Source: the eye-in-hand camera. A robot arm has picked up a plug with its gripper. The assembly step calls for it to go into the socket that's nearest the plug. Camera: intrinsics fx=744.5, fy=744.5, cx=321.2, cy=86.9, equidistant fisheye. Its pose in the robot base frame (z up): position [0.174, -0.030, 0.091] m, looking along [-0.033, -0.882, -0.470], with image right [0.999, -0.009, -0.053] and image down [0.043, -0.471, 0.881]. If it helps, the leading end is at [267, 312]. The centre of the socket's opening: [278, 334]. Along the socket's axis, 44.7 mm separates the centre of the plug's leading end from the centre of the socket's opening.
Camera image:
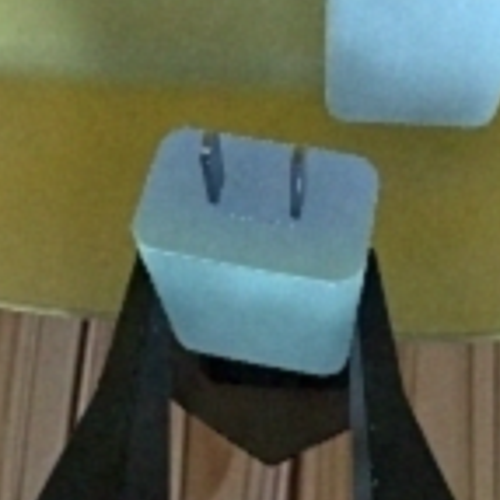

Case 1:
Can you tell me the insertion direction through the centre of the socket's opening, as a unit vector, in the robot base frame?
[-0.01, -1.00, 0.00]
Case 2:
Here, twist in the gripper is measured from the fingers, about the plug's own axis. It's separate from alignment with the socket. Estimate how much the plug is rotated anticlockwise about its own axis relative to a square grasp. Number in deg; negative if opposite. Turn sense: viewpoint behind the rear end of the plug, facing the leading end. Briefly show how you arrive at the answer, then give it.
Across its leading end, its midline runs from [184, 296] to [352, 327]
Square in the fingers, that would run from [182, 310] to [353, 313]
So it's rolled about 10° clockwise
=> -10
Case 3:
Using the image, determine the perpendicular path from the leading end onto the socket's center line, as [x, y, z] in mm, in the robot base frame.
[-0.1, 0.0, -2.5]
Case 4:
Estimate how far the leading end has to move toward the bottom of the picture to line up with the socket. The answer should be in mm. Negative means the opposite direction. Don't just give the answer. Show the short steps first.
Leading end at [267, 312], socket at [278, 334]
Gap along the axis ≈ 44.7 mm
Pushed straight in, it lands at [278, 343]
Its miss has a component of 9.1 px toward the bottom of the picture
Scale that way ≈ 3.66 px/mm
Offset = 9.1 / 3.66 = 2.5 mm
=> -2.5
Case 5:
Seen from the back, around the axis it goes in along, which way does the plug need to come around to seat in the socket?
Counterclockwise
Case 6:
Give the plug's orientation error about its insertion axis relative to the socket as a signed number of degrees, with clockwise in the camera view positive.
7°
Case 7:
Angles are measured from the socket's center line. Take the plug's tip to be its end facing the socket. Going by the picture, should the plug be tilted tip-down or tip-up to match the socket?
tip-up
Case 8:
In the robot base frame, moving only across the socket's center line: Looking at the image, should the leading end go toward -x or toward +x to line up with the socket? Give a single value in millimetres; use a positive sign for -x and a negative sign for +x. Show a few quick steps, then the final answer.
Move to the right ≈ 0.0 mm, along [1.00, -0.01, -0.05]
Move toward the bottom of the picture ≈ -2.5 mm, along [0.05, 0.00, 1.00]
x: 0.0 × 1.0 + -2.5 × 0.05 = -0.1 mm
=> 0.1
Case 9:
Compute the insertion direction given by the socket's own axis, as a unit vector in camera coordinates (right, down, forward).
[0.00, 0.47, 0.88]
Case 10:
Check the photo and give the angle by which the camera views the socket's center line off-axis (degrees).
9
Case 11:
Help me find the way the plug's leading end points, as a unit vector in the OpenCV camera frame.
[-0.03, 0.62, 0.78]
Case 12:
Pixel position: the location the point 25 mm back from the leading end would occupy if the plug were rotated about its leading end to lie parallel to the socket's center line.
[258, 286]
